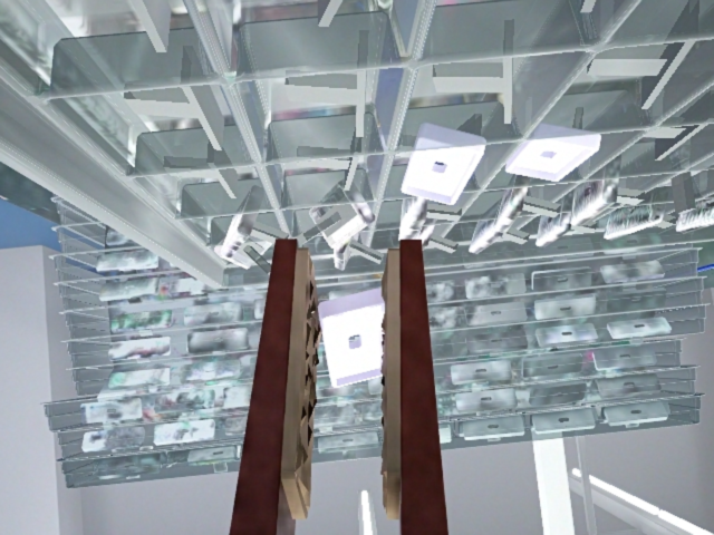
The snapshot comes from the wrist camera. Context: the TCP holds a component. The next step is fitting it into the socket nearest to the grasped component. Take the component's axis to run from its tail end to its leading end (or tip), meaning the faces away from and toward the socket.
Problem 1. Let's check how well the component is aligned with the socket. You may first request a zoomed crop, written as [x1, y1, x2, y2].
[110, 100, 490, 480]
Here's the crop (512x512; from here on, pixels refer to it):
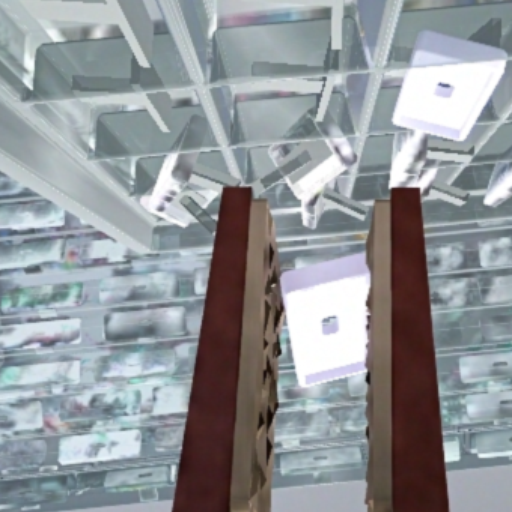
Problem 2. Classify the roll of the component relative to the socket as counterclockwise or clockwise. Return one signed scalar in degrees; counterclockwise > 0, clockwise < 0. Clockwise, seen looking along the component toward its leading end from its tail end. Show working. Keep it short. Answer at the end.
Across its leading end, its midline runs from (287, 325) to (367, 305)
Matched to the socket, that would run from (287, 326) to (367, 305)
So it's rolled about 1° clockwise
Answer: -1
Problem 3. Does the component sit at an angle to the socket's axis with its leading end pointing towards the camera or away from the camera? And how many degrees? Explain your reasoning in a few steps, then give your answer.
If it were straight, the component would be seen about 88° from end-on
It's seen about 66° from end-on
Its tail end leans 88 - 66 = 22° towards the camera, so its leading end points away from the camera
Answer: Away, 22°
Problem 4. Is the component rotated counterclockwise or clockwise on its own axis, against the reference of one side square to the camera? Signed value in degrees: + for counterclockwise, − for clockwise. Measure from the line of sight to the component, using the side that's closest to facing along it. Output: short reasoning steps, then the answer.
Across its leading end, its midline runs from (287, 325) to (367, 305)
Square to the camera, that would run from (287, 327) to (367, 304)
So it's rolled about 4° clockwise
Answer: -4
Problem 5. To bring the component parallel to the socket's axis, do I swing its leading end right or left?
Right
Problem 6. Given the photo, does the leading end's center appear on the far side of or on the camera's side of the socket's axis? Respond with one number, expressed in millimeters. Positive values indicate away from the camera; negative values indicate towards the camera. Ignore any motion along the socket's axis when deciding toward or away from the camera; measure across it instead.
+2.3
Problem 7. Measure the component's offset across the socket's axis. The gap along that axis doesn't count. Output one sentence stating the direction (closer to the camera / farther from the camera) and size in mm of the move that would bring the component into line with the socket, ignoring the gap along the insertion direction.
Move it 2.3 mm closer to the camera.
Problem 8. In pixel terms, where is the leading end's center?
(327, 315)
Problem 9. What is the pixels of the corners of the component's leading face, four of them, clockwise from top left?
(278, 271), (366, 249), (368, 352), (295, 370)
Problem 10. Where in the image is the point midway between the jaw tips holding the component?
(324, 241)
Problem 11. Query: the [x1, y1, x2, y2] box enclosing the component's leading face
[278, 249, 368, 370]
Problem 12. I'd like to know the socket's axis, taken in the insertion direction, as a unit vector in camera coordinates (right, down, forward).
[-0.10, -0.99, 0.11]
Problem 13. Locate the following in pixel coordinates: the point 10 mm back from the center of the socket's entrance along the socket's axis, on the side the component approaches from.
(298, 181)
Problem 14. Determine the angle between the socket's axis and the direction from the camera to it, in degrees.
78°
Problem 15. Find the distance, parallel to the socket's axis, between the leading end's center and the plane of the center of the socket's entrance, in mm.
29.8 mm
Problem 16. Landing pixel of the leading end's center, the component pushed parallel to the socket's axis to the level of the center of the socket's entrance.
(307, 115)
